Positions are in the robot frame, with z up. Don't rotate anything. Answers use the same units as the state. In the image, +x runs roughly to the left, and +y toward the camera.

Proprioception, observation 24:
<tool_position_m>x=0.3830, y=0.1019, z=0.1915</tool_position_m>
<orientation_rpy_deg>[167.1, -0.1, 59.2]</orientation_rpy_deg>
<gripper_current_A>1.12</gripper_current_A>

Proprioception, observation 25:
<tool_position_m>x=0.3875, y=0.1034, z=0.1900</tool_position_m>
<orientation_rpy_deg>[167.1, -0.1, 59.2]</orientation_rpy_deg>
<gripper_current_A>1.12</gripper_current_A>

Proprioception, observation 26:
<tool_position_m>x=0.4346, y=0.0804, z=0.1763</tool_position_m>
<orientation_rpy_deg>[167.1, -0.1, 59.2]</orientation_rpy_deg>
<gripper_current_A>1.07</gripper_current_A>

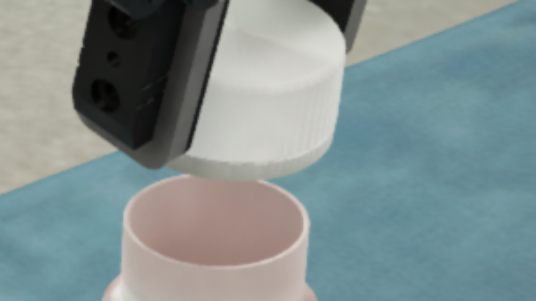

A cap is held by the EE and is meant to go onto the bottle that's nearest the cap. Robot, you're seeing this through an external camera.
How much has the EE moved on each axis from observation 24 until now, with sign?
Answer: x=0.0516, y=-0.0215, z=-0.0152
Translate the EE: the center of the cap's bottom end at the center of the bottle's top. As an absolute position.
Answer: x=0.4343, y=0.0848, z=0.1577
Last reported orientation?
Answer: [167.1, -0.1, 59.2]
